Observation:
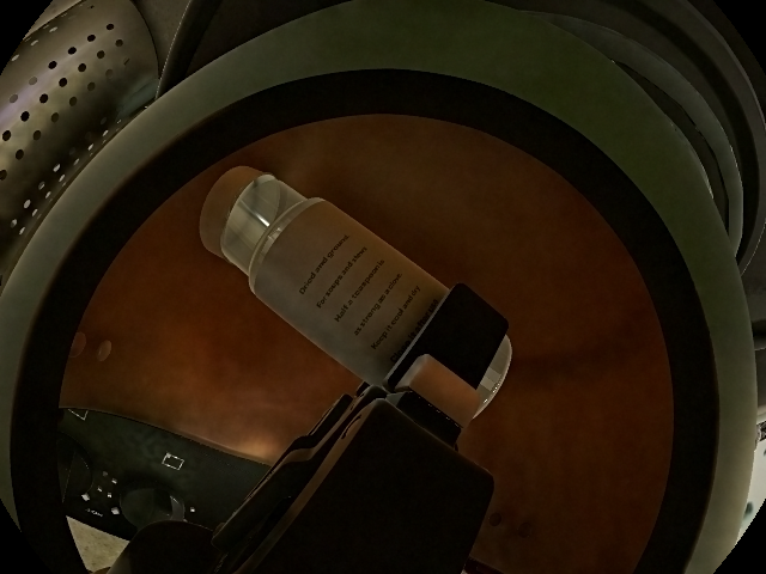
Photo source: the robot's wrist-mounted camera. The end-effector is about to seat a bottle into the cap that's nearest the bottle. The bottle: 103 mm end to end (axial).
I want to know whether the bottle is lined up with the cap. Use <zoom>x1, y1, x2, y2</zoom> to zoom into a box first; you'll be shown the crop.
<zoom>160, 70, 500, 410</zoom>
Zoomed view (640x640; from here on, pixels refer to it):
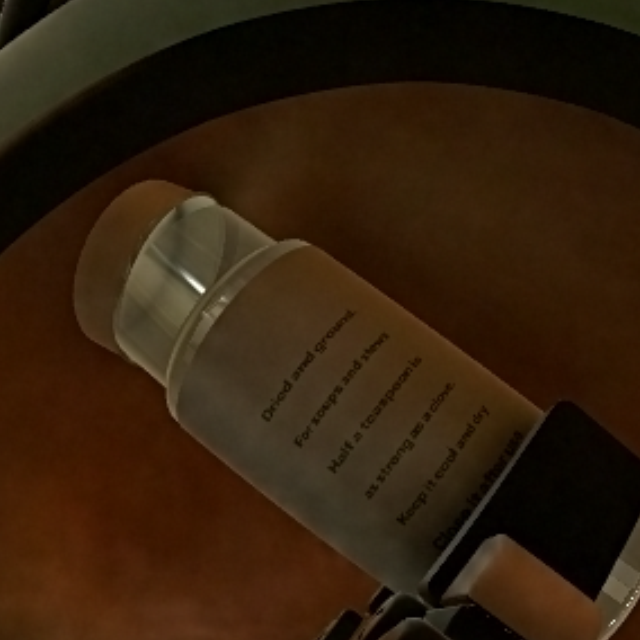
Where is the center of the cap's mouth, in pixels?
[175, 281]
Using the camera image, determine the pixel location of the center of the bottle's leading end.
[179, 282]
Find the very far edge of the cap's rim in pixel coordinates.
[207, 295]
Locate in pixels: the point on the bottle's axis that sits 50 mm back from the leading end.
[373, 431]
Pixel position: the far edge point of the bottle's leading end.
[212, 298]
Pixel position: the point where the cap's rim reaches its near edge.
[132, 262]
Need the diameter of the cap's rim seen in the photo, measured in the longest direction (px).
181 px
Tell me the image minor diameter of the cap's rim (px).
81 px
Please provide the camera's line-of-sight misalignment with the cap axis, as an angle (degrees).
62°
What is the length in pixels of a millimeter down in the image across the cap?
4.6
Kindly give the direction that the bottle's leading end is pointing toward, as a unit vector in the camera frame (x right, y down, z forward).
[-0.80, -0.60, 0.03]
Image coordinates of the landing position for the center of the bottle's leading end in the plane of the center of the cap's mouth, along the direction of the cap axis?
[162, 274]
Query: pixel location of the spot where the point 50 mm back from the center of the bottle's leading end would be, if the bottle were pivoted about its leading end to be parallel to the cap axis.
[402, 382]
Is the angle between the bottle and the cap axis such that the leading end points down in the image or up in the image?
up
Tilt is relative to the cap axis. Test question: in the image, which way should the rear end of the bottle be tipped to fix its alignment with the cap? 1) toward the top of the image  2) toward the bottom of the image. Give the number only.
1
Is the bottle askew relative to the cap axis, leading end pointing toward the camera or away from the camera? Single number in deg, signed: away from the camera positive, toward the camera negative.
2
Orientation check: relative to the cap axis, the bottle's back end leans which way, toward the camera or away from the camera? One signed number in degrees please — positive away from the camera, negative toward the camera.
-2
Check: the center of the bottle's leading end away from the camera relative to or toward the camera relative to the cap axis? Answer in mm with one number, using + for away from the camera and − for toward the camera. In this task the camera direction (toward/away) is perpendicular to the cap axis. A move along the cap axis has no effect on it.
-7
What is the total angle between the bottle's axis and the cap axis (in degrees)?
12°
